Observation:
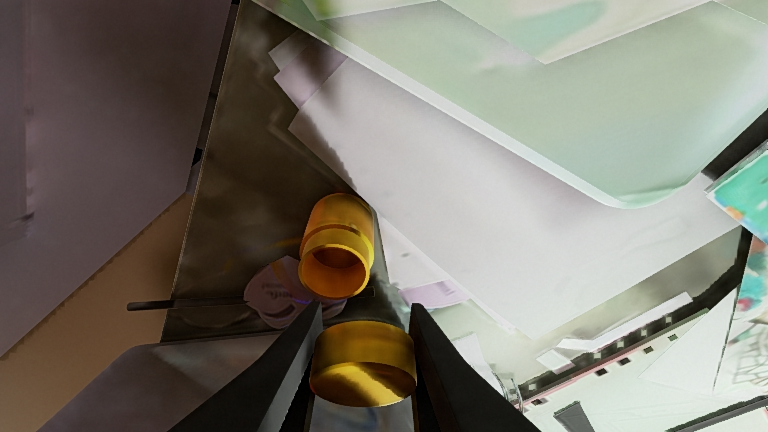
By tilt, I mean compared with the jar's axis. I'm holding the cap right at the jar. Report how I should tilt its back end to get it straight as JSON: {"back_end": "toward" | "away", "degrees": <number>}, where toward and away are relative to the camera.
{"back_end": "toward", "degrees": 12}

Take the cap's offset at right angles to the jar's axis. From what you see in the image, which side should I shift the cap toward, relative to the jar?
The left

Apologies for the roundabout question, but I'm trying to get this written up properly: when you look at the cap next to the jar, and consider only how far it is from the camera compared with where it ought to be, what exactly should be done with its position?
Move it closer to the camera
